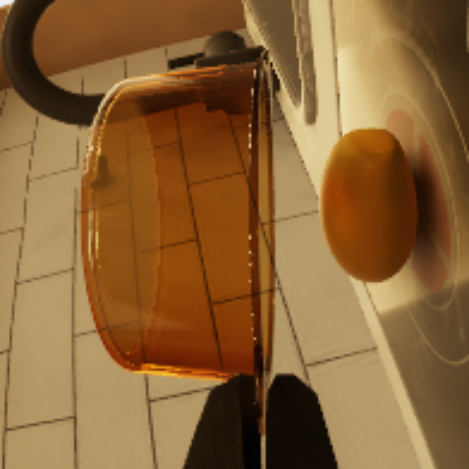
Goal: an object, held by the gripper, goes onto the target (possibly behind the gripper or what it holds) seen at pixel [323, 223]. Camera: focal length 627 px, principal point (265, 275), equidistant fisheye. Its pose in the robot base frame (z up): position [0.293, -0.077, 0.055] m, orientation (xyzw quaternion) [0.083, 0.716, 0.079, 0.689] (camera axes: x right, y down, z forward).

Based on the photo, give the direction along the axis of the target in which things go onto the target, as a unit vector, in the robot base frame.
[0.00, 0.00, -1.00]
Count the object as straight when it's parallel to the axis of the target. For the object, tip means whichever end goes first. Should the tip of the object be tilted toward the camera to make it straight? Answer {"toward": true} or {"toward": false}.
{"toward": false}
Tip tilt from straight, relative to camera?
6° toward the camera.
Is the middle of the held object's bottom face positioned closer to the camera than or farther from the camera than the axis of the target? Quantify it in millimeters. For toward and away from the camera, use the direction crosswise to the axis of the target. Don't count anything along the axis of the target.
Unclear from this view: somewhere between 9.0 mm closer and 9.0 mm farther. A closer look or another angle would help.
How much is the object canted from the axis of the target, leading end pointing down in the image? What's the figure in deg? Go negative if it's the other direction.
12
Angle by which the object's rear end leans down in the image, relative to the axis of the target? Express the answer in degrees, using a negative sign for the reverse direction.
-12
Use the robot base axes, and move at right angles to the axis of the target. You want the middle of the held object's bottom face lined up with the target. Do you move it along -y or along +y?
+y
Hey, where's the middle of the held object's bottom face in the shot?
(268, 223)
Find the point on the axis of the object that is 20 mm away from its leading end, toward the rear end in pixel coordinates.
(192, 224)
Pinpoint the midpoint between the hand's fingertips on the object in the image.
(265, 399)
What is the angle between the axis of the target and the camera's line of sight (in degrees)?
82
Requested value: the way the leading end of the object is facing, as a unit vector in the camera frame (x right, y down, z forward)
[1.00, -0.01, -0.05]
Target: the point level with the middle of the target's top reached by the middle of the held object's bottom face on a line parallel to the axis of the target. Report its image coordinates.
(321, 211)
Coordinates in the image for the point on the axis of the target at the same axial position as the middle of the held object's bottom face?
(271, 235)
